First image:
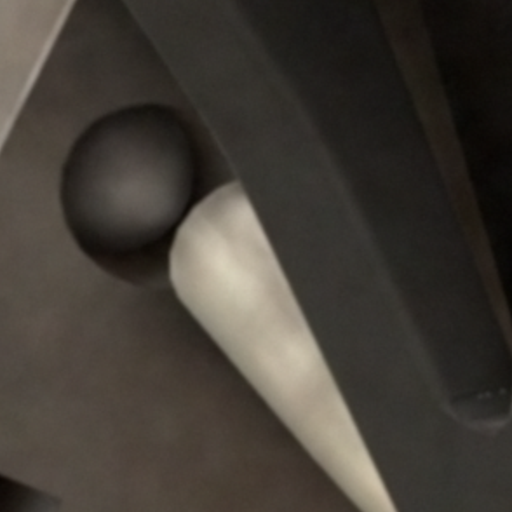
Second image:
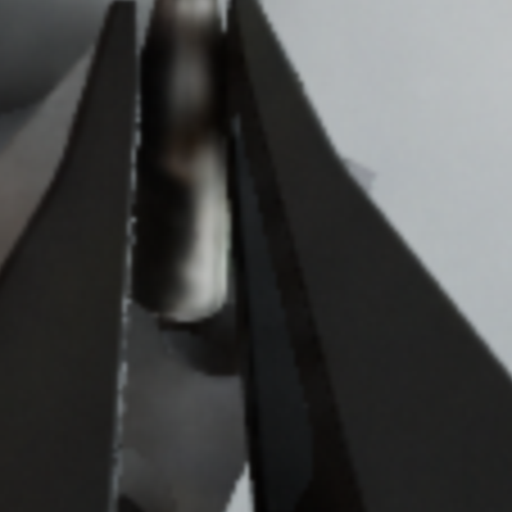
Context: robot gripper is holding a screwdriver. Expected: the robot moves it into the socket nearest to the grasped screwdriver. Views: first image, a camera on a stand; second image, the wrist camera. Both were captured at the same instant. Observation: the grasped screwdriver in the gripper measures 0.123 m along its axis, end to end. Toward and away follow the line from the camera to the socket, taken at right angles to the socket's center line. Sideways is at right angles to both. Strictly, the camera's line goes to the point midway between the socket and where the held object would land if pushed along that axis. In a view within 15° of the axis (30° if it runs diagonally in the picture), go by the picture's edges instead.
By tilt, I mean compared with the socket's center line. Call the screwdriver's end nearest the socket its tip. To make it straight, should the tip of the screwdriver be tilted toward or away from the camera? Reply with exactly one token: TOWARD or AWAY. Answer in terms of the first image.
AWAY

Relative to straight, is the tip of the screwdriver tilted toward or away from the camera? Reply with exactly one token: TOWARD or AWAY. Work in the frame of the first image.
TOWARD

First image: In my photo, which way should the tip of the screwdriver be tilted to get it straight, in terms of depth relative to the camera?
Away from the camera

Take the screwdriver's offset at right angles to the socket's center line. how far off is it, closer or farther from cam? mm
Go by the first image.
farther, 6.6 mm

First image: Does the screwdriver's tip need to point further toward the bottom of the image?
Yes
